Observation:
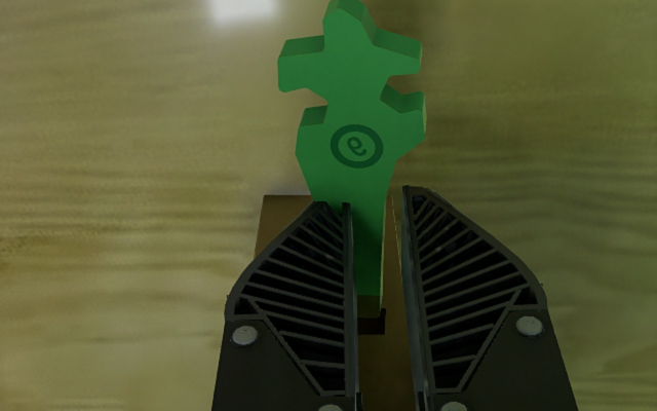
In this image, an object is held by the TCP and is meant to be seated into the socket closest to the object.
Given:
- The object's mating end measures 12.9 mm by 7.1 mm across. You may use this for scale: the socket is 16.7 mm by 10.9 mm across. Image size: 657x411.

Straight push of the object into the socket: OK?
Not yet. Swing the object's rear end 10° to the far side, pivoting on its leading end. Turn it 8° counterclockwise, as seen from its rear end. Then slide it straight in.
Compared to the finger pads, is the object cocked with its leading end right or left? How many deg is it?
2° left
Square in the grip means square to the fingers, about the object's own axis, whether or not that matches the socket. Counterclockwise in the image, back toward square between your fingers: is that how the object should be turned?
Yes
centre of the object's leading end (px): (354, 309)
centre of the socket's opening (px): (355, 321)
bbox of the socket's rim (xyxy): [322, 308, 388, 334]
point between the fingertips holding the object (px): (353, 233)
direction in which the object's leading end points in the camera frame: [0.03, 0.77, 0.64]
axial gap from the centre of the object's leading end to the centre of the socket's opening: 4.4 mm
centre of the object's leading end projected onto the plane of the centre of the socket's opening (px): (354, 322)
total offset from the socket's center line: 0.7 mm
